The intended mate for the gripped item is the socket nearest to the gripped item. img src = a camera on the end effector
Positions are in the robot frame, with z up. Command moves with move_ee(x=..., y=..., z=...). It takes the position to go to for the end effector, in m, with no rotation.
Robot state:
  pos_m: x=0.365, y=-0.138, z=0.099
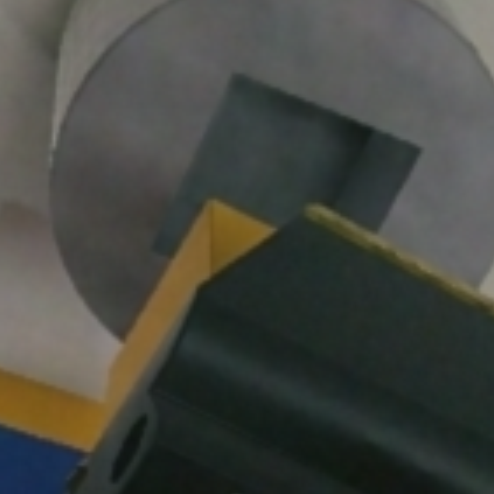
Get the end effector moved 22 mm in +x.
move_ee(x=0.387, y=-0.138, z=0.099)
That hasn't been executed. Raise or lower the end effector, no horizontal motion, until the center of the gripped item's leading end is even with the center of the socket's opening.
move_ee(x=0.365, y=-0.138, z=0.074)
